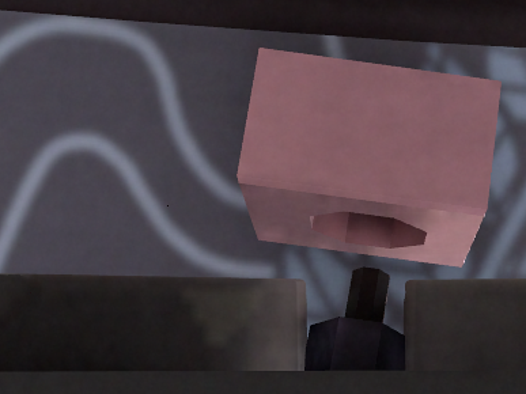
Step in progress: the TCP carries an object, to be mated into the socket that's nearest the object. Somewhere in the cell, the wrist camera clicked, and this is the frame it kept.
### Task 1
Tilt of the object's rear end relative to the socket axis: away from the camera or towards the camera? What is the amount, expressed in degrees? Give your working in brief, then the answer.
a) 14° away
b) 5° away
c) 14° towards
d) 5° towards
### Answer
If it were straight, the object would be seen about 77° from end-on
It's seen about 63° from end-on
Its rear end leans 77 - 63 = 14° towards the camera, so its leading end points away from the camera
Final answer: c

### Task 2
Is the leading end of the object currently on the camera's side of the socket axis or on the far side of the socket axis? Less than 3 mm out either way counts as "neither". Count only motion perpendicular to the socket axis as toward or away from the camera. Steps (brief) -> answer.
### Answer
Leading end at (371, 276), socket at (368, 230)
Gap along the axis ≈ 2.9 mm
Pushed straight in, it lands at (375, 247)
Its miss has a component of 15.9 px away from the camera
Scale that way ≈ 2.68 px/mm
Offset = 15.9 / 2.68 = 5.9 mm
Final answer: Far side
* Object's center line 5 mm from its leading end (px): (363, 322)
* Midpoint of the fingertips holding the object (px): (355, 346)
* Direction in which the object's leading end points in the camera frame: [0.13, -0.87, 0.47]
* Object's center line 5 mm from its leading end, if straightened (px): (364, 326)
